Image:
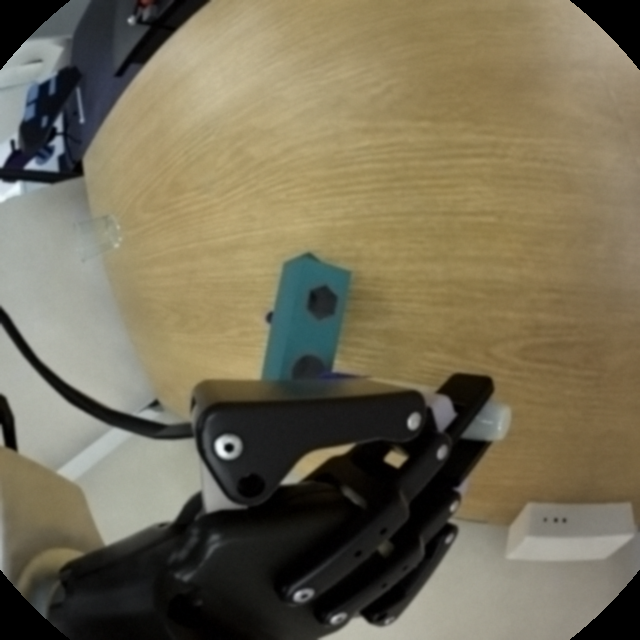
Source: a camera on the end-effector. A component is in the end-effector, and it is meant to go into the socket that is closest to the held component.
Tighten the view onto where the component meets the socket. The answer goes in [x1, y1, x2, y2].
[260, 340, 370, 450]
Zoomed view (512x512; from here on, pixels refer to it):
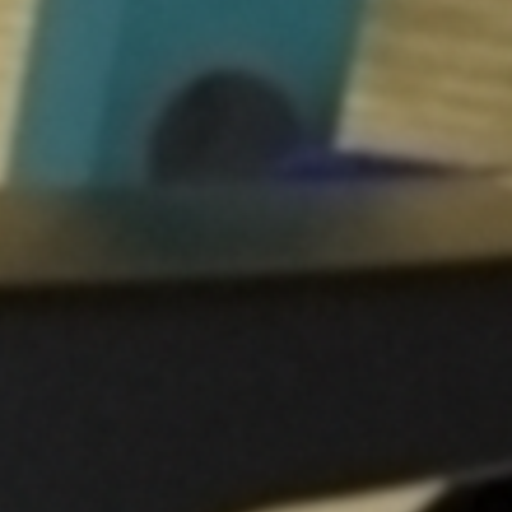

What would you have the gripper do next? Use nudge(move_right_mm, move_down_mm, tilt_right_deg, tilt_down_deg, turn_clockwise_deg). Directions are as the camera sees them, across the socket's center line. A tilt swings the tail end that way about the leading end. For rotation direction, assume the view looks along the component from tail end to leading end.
nudge(-11.7, -8.6, -7, 6, 0)

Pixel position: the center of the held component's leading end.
[301, 198]

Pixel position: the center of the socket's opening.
[226, 150]

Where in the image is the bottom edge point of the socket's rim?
[227, 230]

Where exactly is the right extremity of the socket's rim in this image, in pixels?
[302, 141]

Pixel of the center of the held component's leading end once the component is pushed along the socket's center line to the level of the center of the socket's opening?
[296, 195]
